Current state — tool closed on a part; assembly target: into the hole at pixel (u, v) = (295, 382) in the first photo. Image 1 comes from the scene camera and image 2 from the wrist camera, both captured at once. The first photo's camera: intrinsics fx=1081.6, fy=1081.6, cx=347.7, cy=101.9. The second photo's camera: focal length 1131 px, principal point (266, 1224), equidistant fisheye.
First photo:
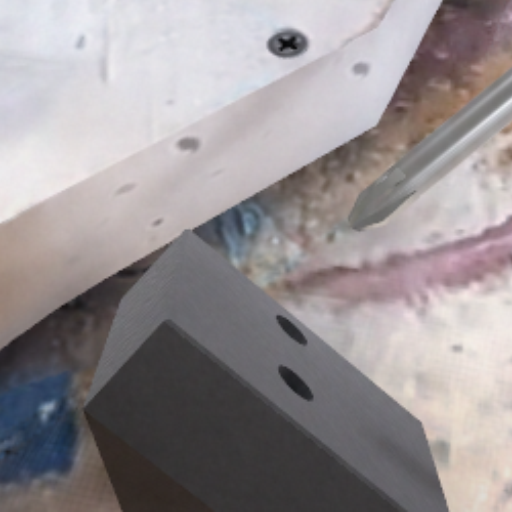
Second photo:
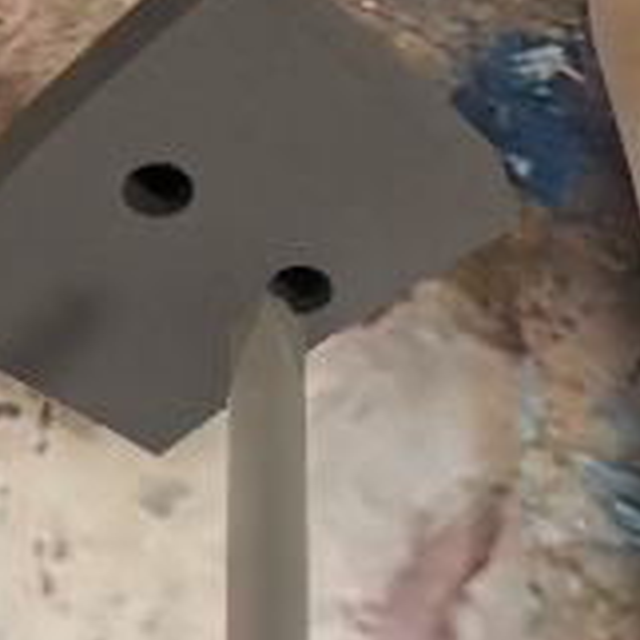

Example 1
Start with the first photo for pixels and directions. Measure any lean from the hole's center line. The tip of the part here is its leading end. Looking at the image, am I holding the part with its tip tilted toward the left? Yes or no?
Yes

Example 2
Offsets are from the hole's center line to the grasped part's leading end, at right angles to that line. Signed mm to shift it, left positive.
-9.0 mm

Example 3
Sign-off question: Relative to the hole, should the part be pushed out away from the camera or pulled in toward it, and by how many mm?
In toward the camera, 3.8 mm

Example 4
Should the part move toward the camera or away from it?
toward

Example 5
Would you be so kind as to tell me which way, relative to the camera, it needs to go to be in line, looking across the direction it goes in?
Toward the camera

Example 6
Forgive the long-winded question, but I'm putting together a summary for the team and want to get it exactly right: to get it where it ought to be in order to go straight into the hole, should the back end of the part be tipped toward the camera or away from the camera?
Toward

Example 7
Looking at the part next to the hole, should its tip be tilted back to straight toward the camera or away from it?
Its tip should be tilted back away from the camera.
